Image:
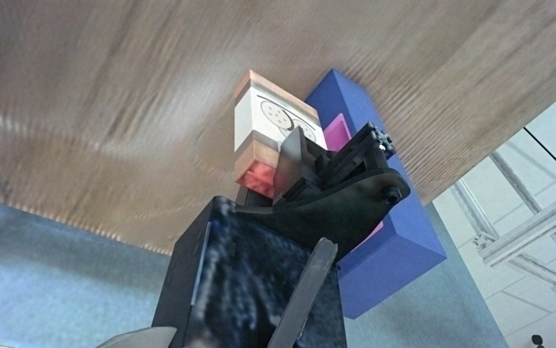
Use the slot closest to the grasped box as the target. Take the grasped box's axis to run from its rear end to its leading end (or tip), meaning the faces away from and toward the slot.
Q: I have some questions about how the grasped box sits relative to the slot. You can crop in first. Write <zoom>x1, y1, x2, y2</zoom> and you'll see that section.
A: <zoom>210, 90, 420, 300</zoom>
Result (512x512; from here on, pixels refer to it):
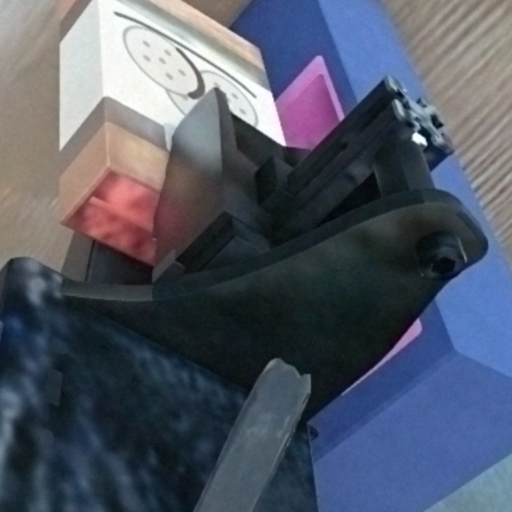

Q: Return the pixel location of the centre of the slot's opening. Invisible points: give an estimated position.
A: (329, 202)

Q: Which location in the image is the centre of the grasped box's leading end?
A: (263, 167)

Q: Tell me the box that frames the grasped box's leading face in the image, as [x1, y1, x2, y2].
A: [219, 45, 323, 321]

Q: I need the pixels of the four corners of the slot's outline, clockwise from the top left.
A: (321, 70), (408, 309), (338, 367), (271, 124)

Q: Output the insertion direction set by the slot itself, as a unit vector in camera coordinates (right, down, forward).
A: [0.81, 0.38, 0.44]

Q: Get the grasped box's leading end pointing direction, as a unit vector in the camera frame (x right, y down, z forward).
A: [0.80, 0.40, 0.44]

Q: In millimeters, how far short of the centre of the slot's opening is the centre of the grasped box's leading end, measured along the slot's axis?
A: 20.8 mm

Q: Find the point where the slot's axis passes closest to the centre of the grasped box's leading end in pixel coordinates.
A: (258, 165)

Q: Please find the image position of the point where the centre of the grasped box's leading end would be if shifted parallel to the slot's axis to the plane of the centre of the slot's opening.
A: (334, 204)

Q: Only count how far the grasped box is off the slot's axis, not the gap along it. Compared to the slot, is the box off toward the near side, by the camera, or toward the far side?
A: Toward the near side, 2.3 mm.

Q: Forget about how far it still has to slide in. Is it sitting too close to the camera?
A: Yes

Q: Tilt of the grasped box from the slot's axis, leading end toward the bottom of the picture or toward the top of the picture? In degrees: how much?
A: Down, 1 degree

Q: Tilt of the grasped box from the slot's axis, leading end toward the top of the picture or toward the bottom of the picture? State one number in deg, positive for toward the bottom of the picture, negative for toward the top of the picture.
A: 1
